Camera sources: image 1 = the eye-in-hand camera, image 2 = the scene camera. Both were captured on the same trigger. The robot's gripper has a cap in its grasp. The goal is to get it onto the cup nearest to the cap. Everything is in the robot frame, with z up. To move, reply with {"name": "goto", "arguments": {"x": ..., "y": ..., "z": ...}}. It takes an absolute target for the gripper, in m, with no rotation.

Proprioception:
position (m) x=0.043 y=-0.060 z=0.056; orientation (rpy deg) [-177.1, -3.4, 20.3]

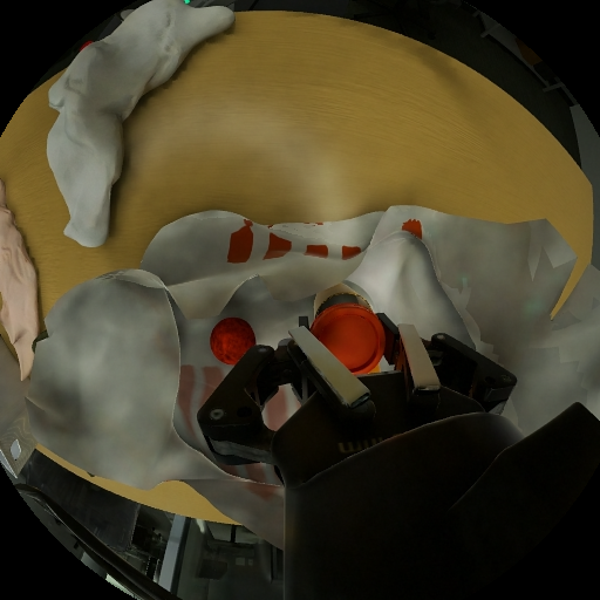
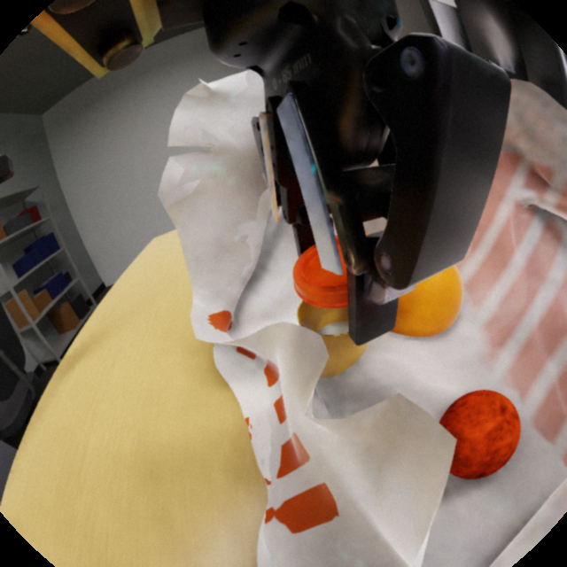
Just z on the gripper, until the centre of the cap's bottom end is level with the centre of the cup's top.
{"name": "goto", "arguments": {"x": 0.043, "y": -0.060, "z": 0.034}}
